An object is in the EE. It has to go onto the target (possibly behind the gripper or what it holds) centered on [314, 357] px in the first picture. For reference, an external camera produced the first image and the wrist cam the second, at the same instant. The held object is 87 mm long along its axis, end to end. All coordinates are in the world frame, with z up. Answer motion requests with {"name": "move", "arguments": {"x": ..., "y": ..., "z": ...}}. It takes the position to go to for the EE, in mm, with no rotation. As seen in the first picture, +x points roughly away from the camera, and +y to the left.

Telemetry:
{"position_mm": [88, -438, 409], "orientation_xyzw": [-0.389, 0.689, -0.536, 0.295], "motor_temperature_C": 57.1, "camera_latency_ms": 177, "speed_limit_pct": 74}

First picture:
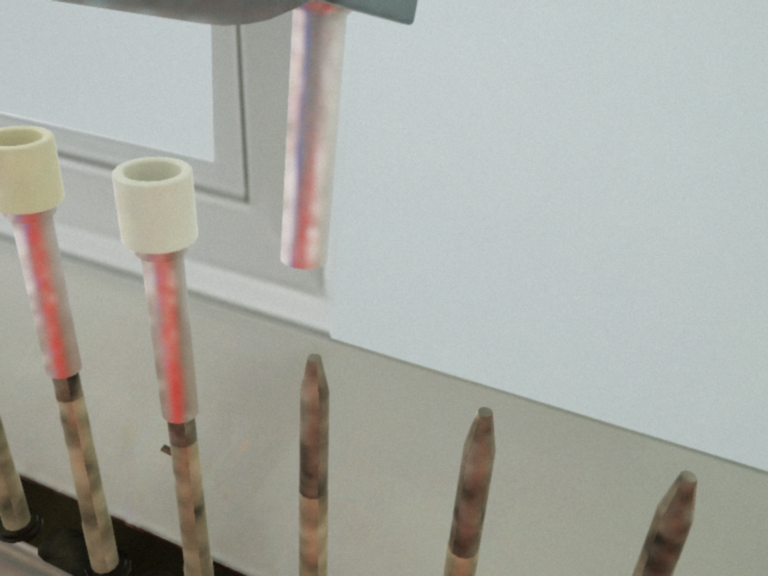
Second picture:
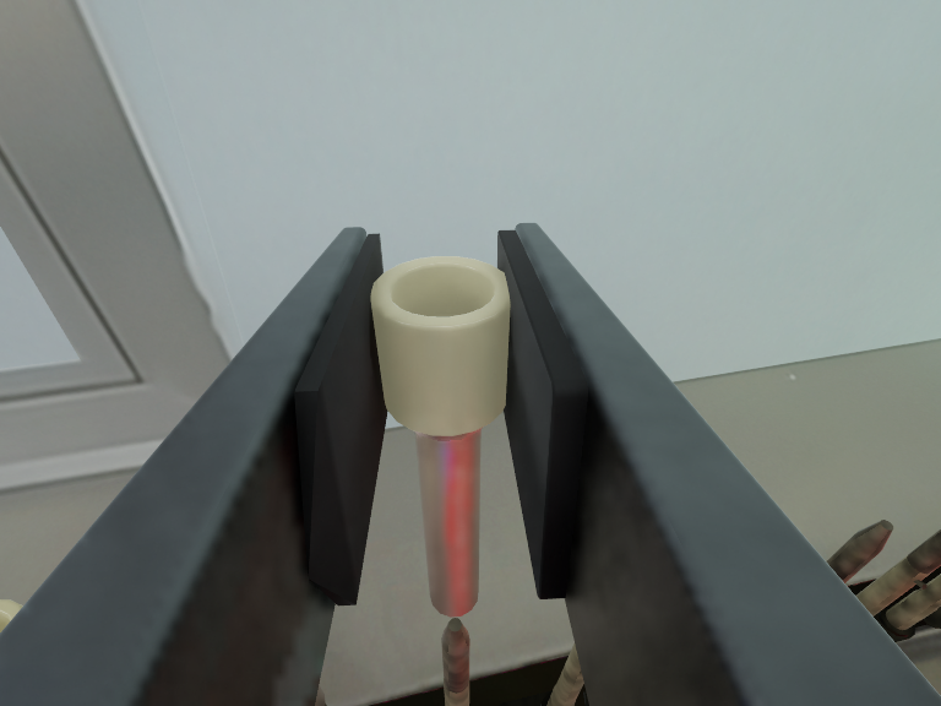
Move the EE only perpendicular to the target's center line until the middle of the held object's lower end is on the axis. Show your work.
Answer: Now at [88, -438, 409]
Move by [4, -2, 0]
x: 88 + 4 = 92
y: -438 - 2 = -440
z: 409 + 0 = 409
=> {"name": "move", "arguments": {"x": 92, "y": -440, "z": 409}}
